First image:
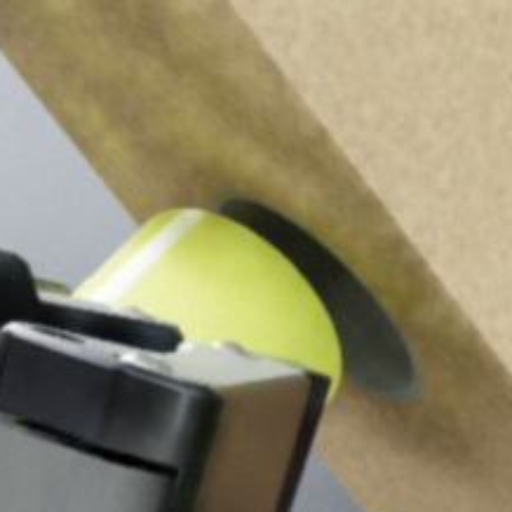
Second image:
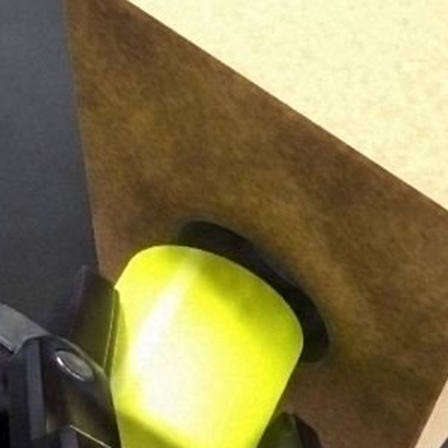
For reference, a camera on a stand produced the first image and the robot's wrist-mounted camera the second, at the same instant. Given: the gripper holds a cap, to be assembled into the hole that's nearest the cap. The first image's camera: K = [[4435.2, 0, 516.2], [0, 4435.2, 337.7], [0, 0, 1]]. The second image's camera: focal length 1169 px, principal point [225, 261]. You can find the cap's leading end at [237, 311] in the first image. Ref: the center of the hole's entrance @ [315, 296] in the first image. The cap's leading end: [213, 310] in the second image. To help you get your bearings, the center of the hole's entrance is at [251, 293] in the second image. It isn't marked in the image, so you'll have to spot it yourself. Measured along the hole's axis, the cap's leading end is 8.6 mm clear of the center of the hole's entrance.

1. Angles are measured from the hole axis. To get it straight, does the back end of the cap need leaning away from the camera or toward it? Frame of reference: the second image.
Away from the camera
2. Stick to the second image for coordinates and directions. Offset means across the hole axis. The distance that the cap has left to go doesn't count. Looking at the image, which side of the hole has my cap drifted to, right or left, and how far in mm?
Left, 2.7 mm
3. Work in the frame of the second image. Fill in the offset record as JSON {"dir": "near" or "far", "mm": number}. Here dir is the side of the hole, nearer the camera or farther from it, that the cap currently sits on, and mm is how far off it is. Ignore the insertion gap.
{"dir": "near", "mm": 4.7}
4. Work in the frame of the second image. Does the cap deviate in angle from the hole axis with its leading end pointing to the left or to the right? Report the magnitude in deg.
13° left
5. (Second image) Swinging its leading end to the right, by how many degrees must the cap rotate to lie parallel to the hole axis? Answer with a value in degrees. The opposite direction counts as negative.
13
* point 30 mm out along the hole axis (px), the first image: [146, 465]
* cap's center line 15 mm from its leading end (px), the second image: [173, 386]
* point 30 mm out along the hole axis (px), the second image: [131, 425]
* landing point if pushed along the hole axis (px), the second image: [247, 274]
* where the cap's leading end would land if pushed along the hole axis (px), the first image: [286, 263]
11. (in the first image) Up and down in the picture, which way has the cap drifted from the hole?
Up
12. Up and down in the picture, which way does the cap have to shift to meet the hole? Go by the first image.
Down
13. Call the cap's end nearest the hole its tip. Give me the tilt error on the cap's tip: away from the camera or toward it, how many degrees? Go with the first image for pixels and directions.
Away from the camera, 16°
